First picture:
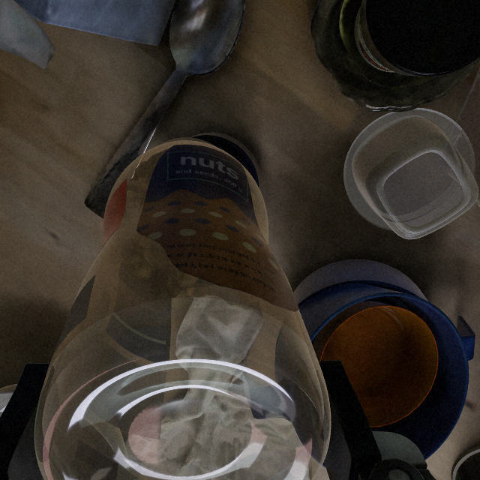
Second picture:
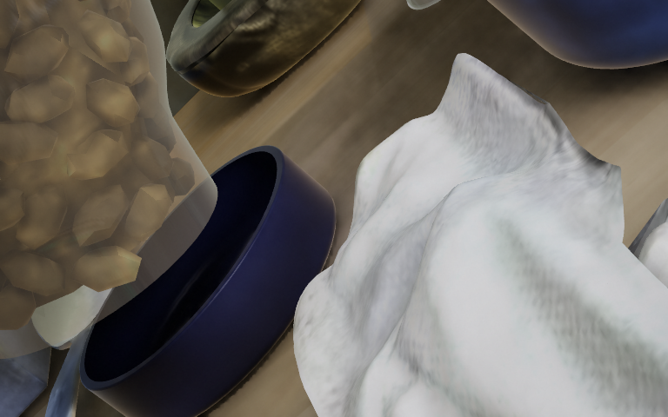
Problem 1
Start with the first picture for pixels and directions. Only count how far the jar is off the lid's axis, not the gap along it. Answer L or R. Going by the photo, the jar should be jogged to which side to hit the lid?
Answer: R
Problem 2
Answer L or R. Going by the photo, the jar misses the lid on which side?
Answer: L
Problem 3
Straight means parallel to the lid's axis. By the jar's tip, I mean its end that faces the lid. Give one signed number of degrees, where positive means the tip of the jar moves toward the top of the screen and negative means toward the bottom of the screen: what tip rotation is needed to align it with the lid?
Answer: -7
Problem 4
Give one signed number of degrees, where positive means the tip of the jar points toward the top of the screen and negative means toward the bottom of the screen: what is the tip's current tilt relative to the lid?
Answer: 7
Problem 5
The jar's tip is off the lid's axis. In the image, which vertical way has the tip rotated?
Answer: Up
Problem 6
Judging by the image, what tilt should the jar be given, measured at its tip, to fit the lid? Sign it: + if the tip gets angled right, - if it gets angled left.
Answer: 14°
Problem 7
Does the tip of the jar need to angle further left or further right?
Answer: Further right
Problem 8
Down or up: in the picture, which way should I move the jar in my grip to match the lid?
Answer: down
